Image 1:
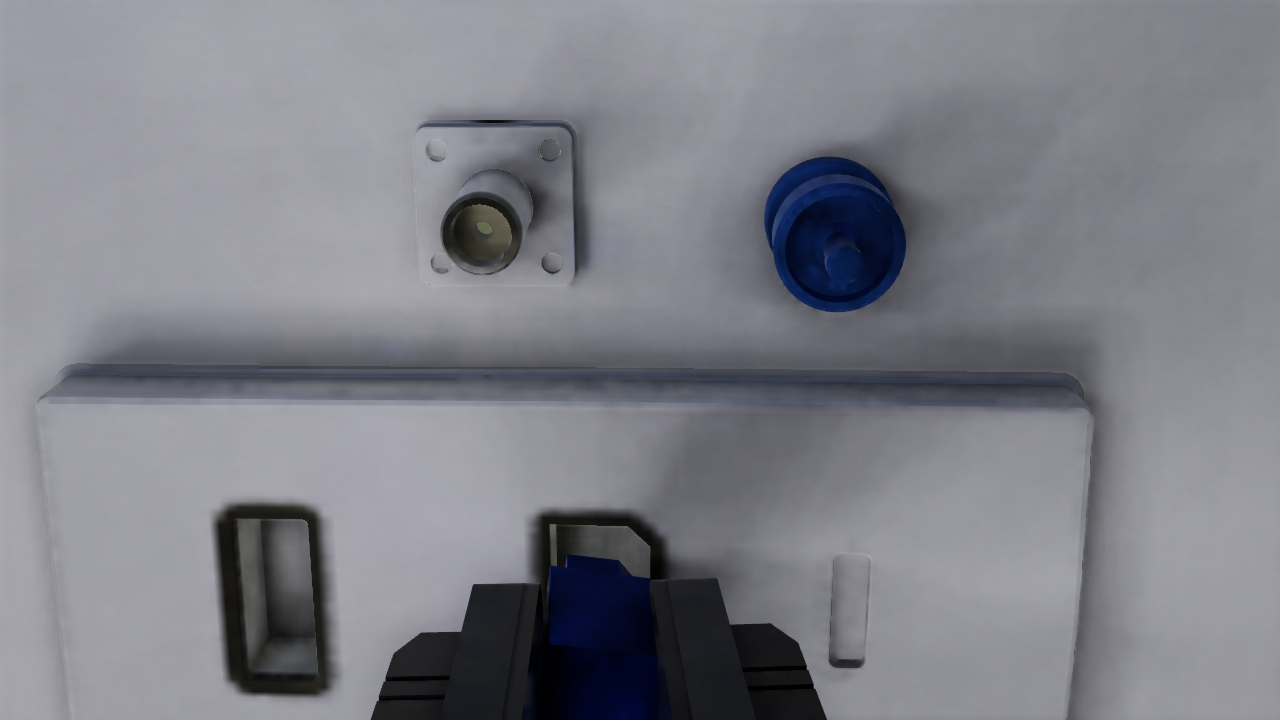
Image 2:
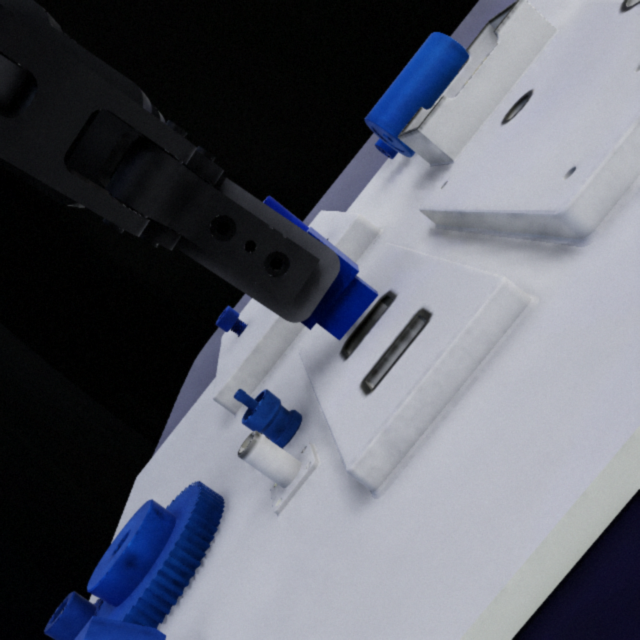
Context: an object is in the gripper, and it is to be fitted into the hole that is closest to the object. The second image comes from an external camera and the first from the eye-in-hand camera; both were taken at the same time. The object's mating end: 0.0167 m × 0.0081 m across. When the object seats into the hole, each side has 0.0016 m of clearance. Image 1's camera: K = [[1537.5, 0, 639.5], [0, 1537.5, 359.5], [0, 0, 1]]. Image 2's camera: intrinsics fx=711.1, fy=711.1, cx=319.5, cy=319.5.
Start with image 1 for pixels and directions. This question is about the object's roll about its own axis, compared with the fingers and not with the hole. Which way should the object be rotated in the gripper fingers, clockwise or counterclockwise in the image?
Counterclockwise
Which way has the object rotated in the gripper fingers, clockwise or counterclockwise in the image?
Clockwise
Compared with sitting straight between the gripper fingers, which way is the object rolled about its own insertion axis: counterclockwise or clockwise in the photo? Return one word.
clockwise
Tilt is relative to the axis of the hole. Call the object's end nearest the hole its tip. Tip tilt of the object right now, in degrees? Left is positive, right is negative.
+4°
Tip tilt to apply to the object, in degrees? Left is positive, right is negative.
-4°
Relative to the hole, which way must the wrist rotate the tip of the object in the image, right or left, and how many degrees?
Right, 4 degrees
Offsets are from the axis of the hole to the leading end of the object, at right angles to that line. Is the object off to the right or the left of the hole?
It's off to the left.
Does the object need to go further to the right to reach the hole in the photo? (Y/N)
Y
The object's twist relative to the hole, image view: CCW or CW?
CW
